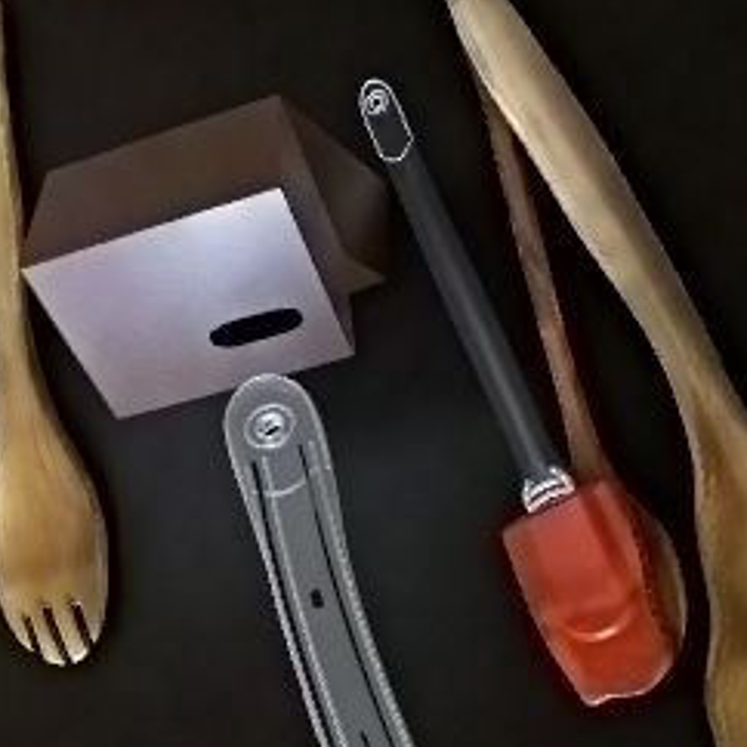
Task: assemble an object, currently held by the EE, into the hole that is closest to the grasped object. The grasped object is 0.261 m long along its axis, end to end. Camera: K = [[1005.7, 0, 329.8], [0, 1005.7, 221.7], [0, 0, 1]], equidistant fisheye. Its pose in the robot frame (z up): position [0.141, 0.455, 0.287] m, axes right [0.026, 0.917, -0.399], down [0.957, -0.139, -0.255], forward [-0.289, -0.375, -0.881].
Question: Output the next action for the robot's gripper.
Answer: Swing the object's tail end 13 degrees left and 6 degrees to the near side, pivoting on its leading end. Then slide it straight in.
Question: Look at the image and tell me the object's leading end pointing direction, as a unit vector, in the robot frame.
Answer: [-0.83, -0.43, -0.36]
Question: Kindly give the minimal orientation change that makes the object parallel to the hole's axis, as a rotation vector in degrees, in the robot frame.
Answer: [8, -10, -6]
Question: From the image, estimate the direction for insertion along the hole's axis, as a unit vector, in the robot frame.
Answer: [-0.79, -0.28, -0.55]
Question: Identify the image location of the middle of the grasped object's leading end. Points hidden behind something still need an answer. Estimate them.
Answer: (256, 380)
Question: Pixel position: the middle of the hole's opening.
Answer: (255, 327)
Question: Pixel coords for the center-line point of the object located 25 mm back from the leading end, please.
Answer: (281, 461)
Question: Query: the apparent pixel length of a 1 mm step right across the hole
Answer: 3.8
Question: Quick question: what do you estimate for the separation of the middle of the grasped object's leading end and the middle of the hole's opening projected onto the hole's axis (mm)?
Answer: 20.2
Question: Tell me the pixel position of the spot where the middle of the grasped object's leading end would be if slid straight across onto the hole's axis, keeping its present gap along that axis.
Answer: (255, 381)
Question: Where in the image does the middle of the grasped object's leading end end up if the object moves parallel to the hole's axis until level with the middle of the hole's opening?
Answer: (256, 327)
